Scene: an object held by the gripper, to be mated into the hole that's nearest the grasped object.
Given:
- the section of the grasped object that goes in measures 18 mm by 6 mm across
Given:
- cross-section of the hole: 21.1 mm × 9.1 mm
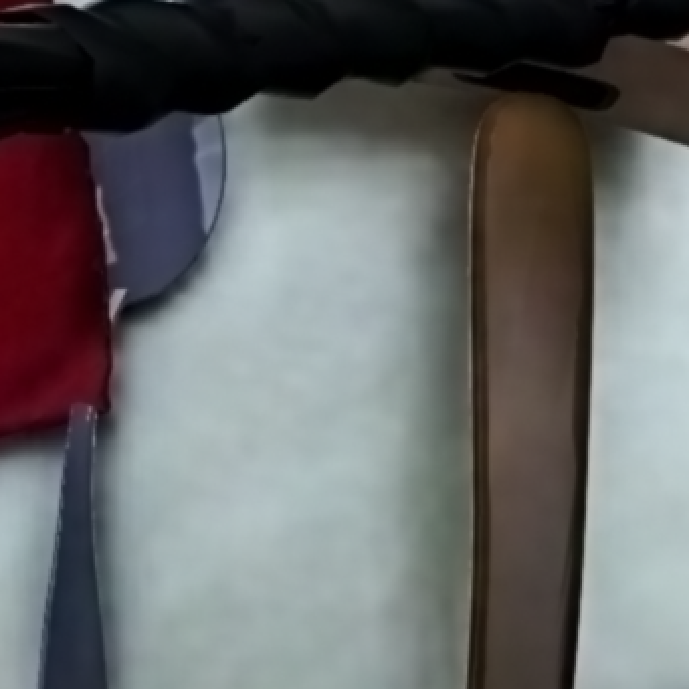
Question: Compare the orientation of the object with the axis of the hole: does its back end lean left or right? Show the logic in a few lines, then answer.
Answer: Leading end at [534, 96]
50 mm back along its center line: [524, 381]
If it were straight, that would be at [499, 379]
The difference has a component of 25.0 px right
At about 7.0 px/mm, that's 25.0 / 7.0 = 3.6 mm
Its back end leans asin(3.6 / 50) = 4° that way, so its leading end points left
Answer: Right
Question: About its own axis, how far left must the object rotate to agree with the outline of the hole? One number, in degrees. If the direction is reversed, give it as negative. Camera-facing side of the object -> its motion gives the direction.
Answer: -2
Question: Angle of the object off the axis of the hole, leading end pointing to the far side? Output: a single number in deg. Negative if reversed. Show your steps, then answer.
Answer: If it were straight, the object would be seen about 60° from end-on
It's seen about 59° from end-on
Its back end leans 60 - 59 = 1° to the near side, so its leading end points to the far side
Answer: 1
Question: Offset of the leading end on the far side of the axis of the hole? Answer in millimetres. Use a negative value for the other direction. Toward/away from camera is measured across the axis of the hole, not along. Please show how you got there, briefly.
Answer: Leading end at [534, 96], hole at [536, 81]
Gap along the axis ≈ 1.0 mm
Pushed straight in, it lands at [535, 91]
Its miss has a component of 10.5 px to the far side
Scale that way ≈ 2.97 px/mm
Offset = 10.5 / 2.97 = 3.5 mm
Answer: 3.5
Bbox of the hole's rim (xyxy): [464, 57, 607, 106]
